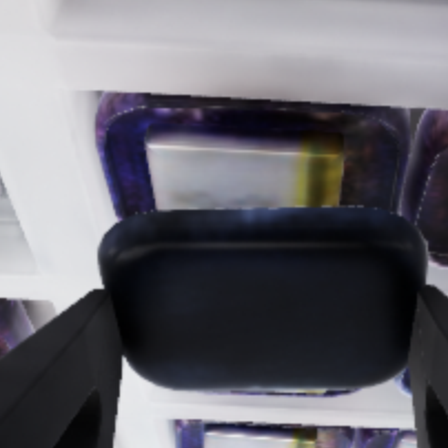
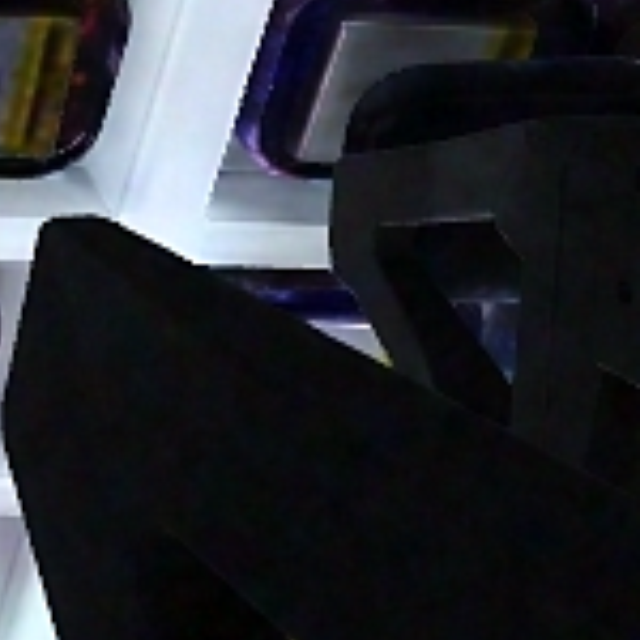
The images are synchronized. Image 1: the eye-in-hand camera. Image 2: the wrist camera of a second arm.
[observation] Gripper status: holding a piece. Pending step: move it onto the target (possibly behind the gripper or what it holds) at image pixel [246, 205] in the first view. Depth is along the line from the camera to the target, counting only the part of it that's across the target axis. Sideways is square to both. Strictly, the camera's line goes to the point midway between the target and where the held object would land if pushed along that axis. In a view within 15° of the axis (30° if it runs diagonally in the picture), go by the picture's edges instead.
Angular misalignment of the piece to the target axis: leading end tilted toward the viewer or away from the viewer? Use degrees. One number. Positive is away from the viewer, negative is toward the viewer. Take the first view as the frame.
11
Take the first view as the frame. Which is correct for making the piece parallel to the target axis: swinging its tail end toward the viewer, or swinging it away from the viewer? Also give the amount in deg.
away, 11°
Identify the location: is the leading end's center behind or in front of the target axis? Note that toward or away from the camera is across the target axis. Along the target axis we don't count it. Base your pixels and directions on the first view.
behind
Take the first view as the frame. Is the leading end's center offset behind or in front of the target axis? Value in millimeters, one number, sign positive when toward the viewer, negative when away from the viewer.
-3
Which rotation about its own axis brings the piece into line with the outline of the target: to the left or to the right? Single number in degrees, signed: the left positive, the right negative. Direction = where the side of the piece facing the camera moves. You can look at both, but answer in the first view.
-4
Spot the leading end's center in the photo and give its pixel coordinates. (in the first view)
(266, 303)
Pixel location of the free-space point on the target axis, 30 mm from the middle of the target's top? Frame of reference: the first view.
(230, 383)
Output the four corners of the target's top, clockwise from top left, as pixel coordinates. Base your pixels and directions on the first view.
(142, 144), (346, 153), (333, 257), (161, 250)
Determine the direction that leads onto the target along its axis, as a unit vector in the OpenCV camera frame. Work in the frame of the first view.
[0.03, -0.79, 0.61]
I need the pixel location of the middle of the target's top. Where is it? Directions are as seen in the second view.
(418, 97)
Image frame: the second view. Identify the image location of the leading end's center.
(497, 181)
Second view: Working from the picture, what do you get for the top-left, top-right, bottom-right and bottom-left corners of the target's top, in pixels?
(345, 20), (545, 26), (488, 172), (295, 166)
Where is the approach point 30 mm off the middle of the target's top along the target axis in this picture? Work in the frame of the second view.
(533, 227)
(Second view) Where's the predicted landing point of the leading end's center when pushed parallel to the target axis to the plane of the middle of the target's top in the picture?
(438, 115)
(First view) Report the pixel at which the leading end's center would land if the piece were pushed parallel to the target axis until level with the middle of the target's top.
(271, 218)
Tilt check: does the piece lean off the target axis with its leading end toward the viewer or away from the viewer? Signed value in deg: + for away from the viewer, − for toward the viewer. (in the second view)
6
